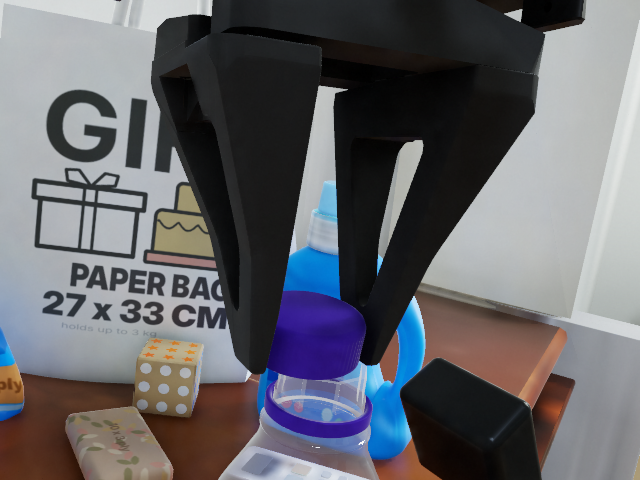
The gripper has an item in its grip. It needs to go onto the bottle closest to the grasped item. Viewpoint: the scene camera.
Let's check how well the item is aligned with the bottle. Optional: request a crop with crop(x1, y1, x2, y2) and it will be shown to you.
crop(170, 230, 400, 460)
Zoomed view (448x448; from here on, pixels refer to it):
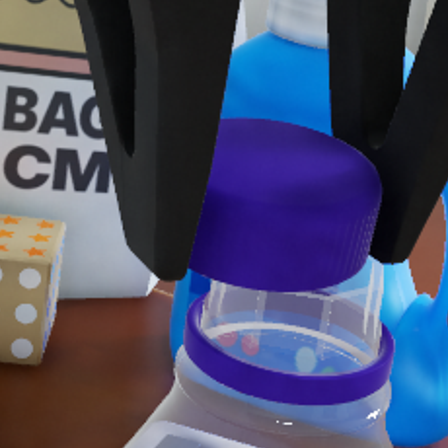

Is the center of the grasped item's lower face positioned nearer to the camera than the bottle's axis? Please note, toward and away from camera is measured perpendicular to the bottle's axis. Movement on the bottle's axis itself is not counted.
yes

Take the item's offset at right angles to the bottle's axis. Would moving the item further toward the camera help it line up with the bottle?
No

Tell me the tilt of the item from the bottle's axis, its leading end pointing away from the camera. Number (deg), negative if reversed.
7

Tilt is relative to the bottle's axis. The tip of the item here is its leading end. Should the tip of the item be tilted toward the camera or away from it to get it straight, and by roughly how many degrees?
Toward the camera, 7°

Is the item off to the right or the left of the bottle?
It's off to the left.

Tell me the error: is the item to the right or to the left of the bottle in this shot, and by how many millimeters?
To the left, 6.0 millimeters
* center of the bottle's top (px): (301, 260)
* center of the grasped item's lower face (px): (259, 235)
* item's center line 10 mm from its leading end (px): (271, 168)
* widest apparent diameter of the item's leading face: 219 px
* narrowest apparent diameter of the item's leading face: 103 px
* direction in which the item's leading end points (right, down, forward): [-0.16, 0.94, 0.30]
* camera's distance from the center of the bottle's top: 17.2 cm
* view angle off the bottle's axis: 68°
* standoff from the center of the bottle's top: 3.4 mm
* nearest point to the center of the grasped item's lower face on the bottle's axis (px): (304, 237)
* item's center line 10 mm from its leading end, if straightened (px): (270, 165)
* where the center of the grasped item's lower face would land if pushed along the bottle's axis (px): (256, 258)
